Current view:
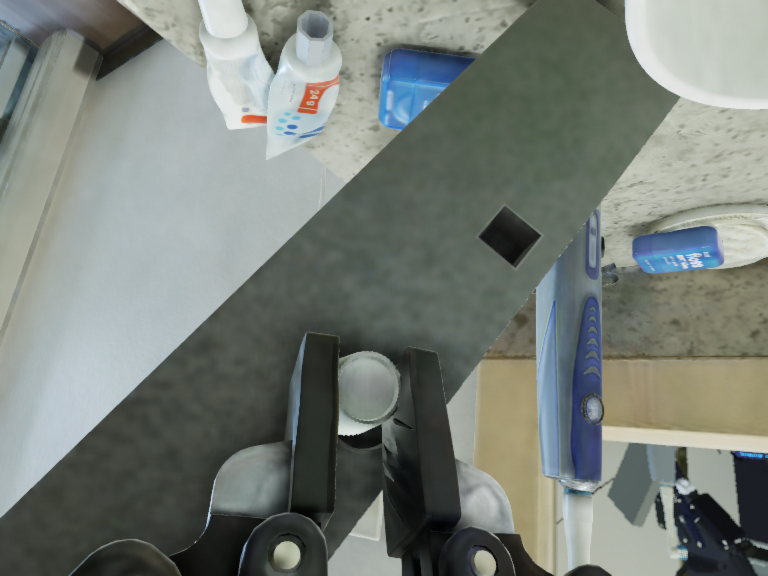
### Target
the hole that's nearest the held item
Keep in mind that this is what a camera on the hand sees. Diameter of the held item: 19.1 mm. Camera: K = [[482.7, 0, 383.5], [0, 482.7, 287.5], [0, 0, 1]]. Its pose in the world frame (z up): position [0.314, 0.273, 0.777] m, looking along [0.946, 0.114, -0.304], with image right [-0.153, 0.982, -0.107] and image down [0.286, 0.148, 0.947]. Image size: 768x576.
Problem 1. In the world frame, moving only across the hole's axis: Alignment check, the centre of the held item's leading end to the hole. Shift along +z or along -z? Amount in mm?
2.4 mm +z
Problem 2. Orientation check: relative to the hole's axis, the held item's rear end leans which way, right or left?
Right
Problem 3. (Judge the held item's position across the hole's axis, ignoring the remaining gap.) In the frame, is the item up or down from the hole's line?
It's up from the line in the frame.
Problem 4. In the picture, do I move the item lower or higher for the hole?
Move it lower in the picture.
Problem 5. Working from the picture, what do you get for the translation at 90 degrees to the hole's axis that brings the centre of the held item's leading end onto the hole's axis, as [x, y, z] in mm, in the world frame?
[0.0, 5.3, 2.4]
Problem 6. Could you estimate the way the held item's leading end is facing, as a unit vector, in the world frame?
[0.99, -0.12, 0.01]
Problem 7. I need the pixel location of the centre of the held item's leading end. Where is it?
(348, 395)
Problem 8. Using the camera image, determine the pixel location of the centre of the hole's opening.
(368, 408)
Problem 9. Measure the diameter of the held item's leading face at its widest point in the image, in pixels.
79
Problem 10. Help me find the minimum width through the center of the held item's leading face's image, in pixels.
75
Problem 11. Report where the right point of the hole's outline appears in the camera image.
(407, 408)
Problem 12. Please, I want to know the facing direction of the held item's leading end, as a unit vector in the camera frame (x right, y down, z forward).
[-0.28, 0.27, 0.92]
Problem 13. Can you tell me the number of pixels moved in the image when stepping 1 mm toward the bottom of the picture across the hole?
4.1
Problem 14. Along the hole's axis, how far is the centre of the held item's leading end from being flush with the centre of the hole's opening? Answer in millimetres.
Unclear when looking along the axis: about 0 to 6 mm. A look from the side would settle it.
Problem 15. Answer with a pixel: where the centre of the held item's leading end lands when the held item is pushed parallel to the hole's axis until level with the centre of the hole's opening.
(348, 395)
